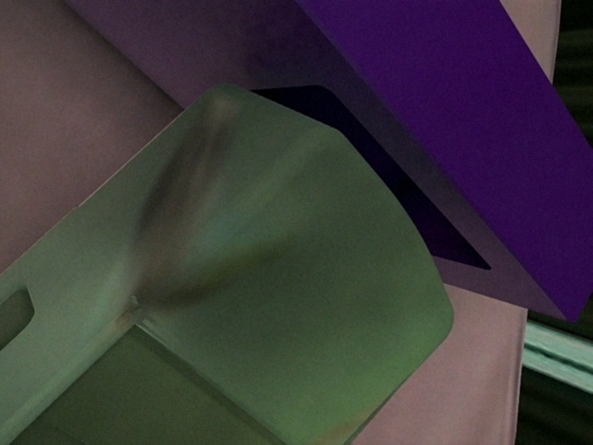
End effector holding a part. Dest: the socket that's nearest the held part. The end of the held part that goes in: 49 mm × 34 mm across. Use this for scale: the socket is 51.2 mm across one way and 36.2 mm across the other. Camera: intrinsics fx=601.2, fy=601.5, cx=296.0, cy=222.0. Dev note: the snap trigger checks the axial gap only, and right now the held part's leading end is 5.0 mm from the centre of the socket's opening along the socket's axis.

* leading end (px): (355, 190)
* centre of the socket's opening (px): (353, 181)
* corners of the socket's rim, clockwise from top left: (216, 92), (325, 84), (495, 272), (371, 239)
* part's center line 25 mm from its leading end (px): (248, 295)
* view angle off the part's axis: 76°
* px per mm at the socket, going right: 5.3
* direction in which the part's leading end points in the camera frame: [0.71, -0.69, 0.13]
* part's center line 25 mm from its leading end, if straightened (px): (273, 315)
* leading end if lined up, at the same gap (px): (339, 202)
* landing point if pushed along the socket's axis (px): (370, 167)
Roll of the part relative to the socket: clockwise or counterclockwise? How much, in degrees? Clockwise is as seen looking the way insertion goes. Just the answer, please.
8° clockwise
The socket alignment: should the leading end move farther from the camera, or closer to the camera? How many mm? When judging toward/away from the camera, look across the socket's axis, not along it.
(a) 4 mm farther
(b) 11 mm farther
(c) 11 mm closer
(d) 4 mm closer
b
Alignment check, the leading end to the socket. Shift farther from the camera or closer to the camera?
farther
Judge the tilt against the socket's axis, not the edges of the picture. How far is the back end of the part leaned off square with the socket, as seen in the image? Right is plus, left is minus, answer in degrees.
-12°
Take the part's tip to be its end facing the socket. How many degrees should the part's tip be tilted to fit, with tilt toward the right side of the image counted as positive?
-12°
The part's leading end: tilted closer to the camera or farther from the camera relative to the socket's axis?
closer
